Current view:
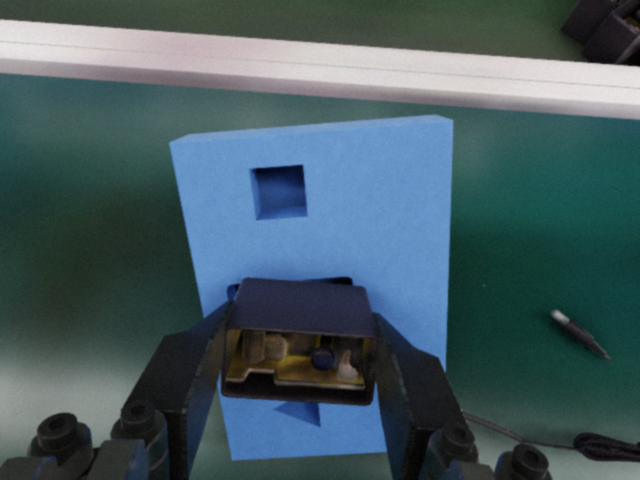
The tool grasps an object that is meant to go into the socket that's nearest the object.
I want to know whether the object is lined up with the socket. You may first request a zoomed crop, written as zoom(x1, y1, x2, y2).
zoom(150, 190, 390, 430)
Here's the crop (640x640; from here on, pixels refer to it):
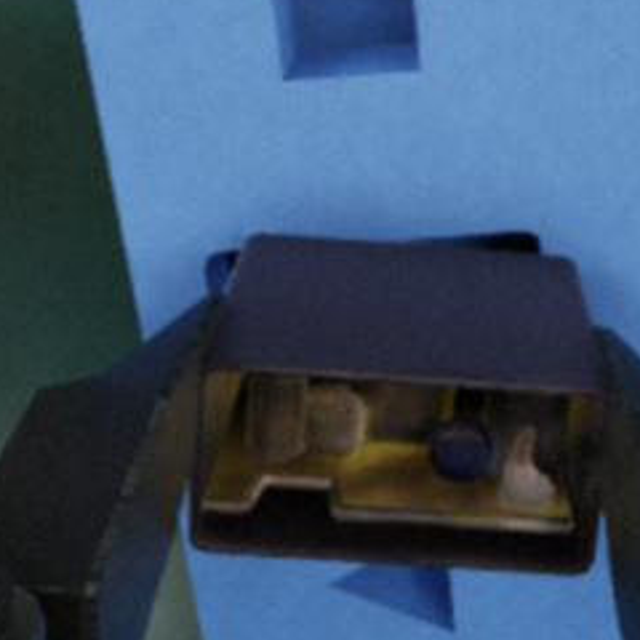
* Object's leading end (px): (405, 320)
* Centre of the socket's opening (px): (379, 322)
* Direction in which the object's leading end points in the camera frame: [-0.02, -0.29, 0.96]
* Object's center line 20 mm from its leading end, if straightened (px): (399, 395)
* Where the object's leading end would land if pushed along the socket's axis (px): (406, 311)

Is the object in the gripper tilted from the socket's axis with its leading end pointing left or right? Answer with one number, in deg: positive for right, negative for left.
-1.0

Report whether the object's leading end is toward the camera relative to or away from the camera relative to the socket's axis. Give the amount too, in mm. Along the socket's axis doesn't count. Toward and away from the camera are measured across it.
Toward, 2.4 mm

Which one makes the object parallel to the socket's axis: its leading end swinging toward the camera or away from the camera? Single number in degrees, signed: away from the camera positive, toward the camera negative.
-3.6

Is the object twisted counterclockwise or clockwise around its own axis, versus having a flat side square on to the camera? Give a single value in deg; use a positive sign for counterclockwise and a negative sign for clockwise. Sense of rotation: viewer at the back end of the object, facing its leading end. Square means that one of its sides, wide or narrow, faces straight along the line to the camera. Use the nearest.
-2.2

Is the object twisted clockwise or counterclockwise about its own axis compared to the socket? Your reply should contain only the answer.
Clockwise

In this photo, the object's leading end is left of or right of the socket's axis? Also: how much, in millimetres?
Right, 3.9 mm

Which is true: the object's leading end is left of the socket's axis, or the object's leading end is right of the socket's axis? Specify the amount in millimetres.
Right, 3.9 mm
